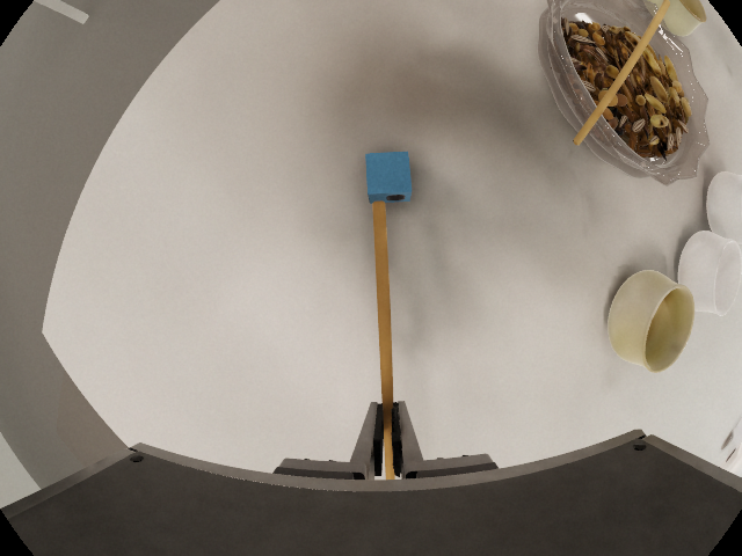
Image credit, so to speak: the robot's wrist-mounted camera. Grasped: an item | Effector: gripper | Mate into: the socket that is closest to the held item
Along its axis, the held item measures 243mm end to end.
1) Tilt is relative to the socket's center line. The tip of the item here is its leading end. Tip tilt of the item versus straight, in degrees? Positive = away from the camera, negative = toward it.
-3°
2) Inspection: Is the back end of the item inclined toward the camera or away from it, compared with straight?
The back end is inclined 3° away from the camera.
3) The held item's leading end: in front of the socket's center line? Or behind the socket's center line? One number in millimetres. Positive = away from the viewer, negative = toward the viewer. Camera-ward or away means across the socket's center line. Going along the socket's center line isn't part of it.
-3.6
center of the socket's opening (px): (395, 197)
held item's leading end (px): (378, 202)
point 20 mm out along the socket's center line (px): (398, 232)
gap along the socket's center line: 3.2 mm
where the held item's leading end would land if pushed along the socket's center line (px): (378, 196)
